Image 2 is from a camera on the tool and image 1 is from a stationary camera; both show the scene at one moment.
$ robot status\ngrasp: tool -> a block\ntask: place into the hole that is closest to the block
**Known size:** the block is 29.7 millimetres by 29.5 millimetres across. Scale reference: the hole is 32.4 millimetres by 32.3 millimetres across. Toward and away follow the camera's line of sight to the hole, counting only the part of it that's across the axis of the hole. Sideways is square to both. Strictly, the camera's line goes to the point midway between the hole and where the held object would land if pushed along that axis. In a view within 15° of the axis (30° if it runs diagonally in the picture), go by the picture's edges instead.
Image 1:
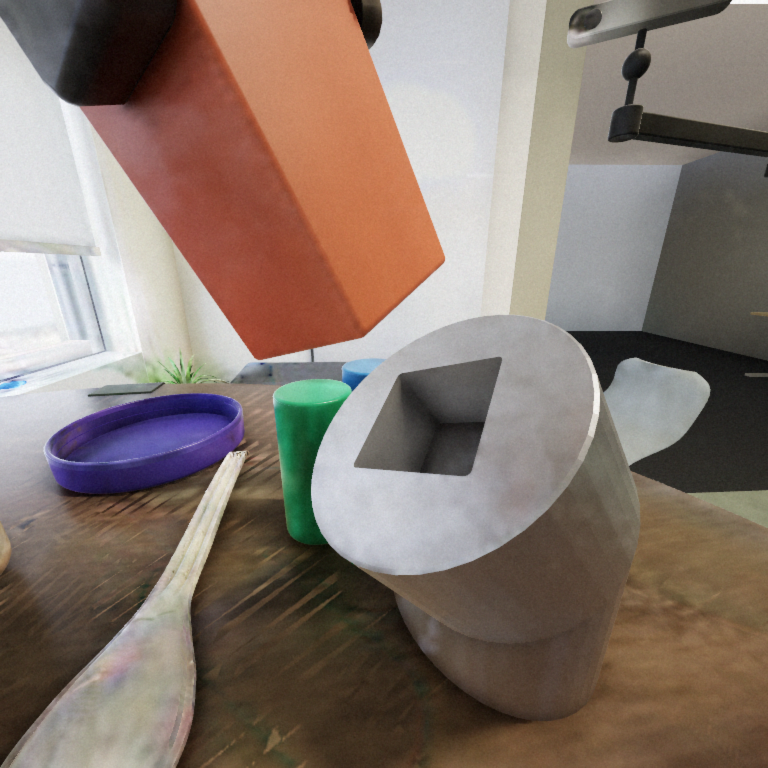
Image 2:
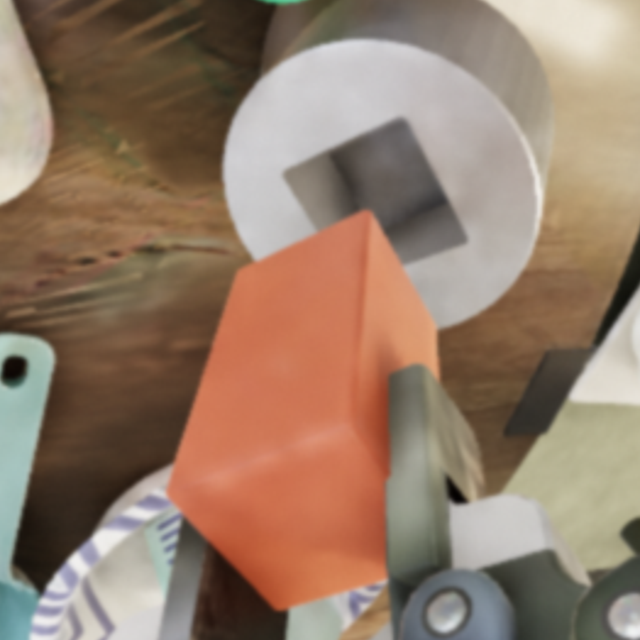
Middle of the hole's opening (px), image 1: [425, 412]
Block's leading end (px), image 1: [351, 312]
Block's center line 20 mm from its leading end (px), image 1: [294, 205]
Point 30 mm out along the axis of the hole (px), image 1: [351, 318]
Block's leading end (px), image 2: [338, 297]
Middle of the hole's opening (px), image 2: [374, 207]
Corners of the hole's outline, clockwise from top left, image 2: [279, 171], [404, 114], [470, 242], [350, 284]
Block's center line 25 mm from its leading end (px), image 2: [327, 376]
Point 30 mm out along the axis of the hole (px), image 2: [339, 282]
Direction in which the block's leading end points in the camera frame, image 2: [0.07, -0.62, 0.78]
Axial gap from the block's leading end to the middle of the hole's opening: 32 mm
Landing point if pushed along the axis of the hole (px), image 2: [375, 216]
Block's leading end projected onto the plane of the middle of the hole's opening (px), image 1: [432, 415]

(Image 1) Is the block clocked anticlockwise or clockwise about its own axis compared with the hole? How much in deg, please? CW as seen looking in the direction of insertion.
1° clockwise

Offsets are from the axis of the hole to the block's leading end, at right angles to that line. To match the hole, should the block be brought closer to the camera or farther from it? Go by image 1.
Farther

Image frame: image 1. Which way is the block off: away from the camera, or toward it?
toward

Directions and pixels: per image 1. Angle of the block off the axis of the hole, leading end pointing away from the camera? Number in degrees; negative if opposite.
-6

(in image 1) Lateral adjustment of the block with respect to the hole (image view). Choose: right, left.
Left

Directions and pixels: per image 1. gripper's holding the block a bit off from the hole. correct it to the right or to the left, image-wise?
to the left

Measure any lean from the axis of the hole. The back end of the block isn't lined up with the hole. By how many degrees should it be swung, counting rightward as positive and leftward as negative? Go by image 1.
-10°

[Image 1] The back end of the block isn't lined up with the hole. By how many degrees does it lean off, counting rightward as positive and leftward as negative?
+10°

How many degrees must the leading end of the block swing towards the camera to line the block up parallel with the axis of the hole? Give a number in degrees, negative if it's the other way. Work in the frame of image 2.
8

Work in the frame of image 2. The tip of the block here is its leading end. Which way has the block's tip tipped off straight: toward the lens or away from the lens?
Away from the lens, by 8°.
